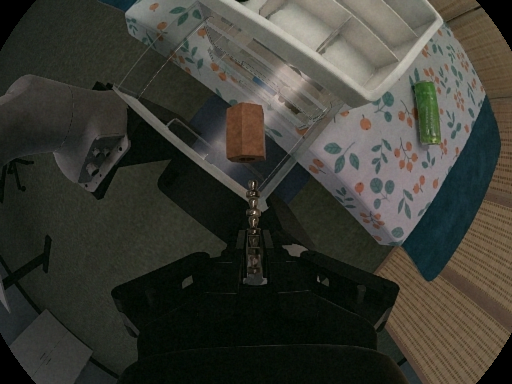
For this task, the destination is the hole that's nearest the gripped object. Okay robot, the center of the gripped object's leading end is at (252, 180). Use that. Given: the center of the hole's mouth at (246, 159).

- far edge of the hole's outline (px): (246, 160)
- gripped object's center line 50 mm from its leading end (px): (253, 239)
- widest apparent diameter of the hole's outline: 16 px
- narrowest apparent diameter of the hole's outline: 3 px
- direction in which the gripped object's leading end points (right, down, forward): [-0.02, -0.97, 0.26]
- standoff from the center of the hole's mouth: 19.4 mm
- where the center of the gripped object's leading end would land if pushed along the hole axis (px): (252, 158)
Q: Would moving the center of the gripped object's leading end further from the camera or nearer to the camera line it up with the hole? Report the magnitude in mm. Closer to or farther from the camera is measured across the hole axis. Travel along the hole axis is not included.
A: Can't tell exactly from this view: probably between 6.0 mm nearer and 12.0 mm further. A closer look or another angle would help.
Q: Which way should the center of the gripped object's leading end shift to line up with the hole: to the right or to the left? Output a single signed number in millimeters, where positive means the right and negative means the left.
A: -4.8
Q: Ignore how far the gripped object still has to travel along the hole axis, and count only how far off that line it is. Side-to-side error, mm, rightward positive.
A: 4.8 mm
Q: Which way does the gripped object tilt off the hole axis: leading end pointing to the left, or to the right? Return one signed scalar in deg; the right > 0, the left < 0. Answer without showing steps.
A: +1
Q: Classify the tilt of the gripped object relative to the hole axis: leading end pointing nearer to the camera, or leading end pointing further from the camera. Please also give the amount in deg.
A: further, 13°
